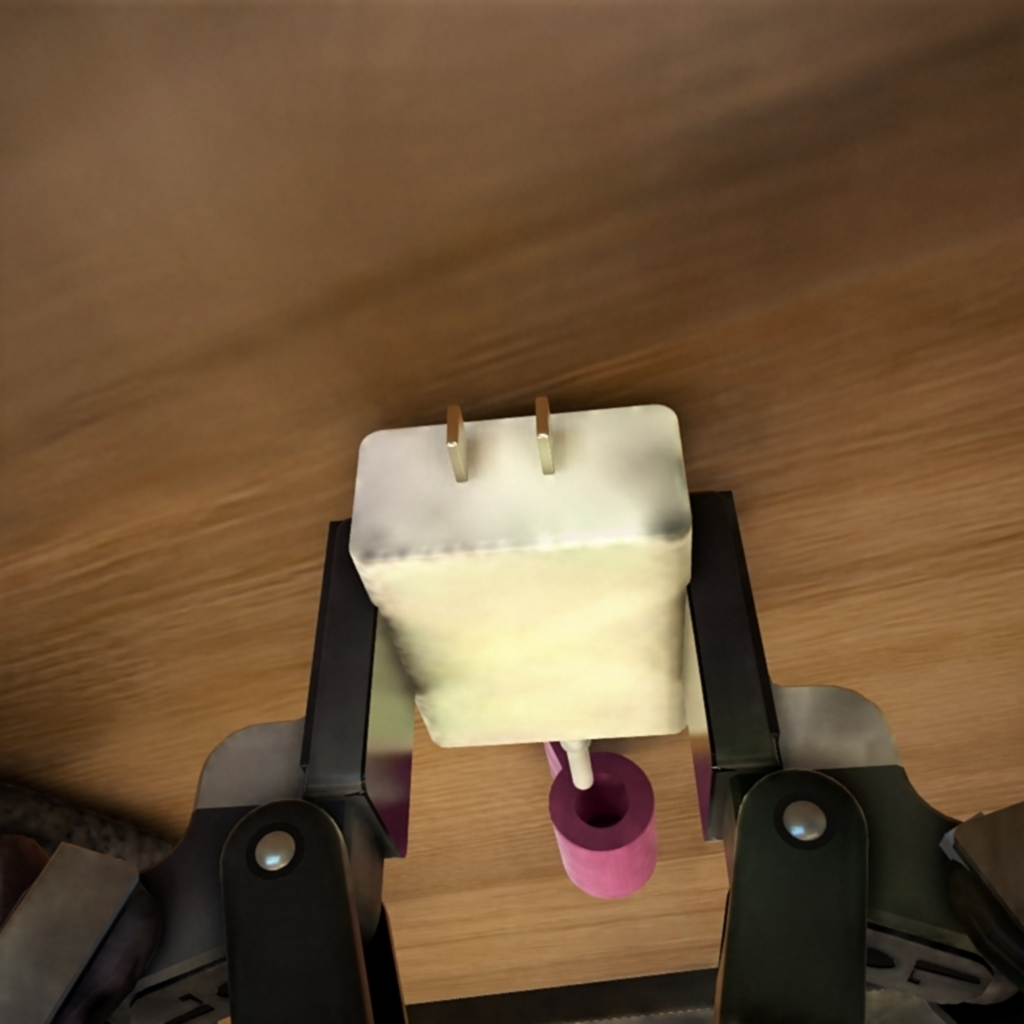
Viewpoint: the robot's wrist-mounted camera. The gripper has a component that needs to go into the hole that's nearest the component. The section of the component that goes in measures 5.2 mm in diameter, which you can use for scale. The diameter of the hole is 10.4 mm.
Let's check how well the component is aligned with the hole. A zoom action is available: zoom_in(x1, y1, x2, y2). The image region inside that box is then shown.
zoom_in(510, 700, 690, 880)
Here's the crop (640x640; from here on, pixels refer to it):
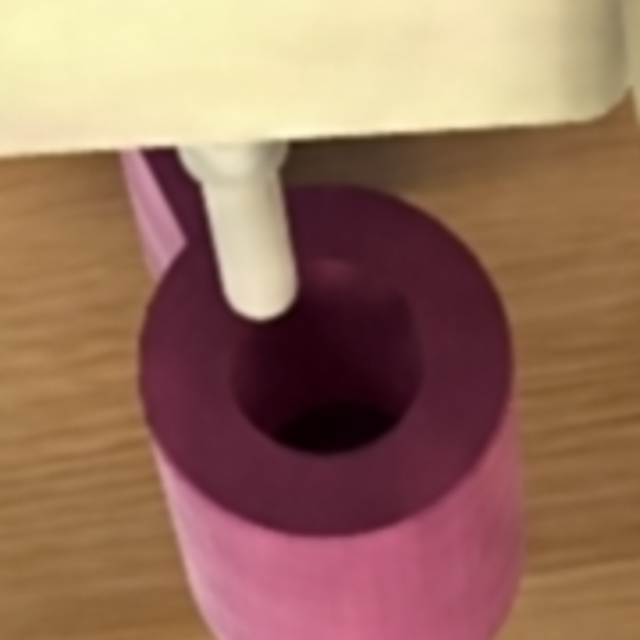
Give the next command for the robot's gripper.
Shift the component 2.5 mm right and 2.3 mm closer to the camera. Then push it straight in.
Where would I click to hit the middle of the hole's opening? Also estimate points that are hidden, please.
(323, 355)
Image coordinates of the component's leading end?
(260, 283)
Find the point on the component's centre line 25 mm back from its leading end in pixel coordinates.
(220, 61)
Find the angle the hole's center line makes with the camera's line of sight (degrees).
23 degrees
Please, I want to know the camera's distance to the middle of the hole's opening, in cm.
19.9 cm
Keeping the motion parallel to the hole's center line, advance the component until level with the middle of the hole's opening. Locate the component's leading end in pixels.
(267, 321)
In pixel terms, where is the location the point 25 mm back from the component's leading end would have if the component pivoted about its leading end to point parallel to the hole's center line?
(217, 59)
